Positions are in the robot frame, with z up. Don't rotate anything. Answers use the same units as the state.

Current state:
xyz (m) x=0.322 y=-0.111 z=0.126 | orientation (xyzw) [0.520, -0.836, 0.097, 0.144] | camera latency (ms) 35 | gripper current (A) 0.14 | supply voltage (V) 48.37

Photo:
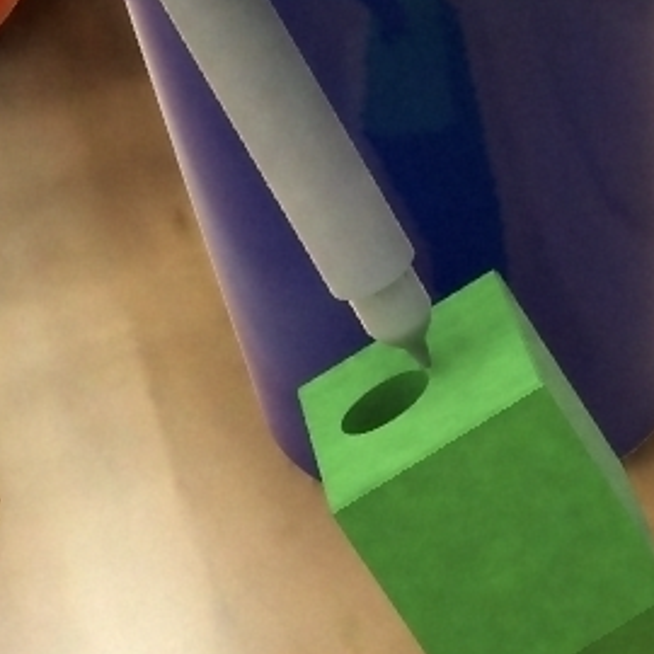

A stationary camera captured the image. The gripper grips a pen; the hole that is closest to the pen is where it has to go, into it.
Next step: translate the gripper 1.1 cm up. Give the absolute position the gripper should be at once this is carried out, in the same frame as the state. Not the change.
x=0.322 y=-0.111 z=0.137
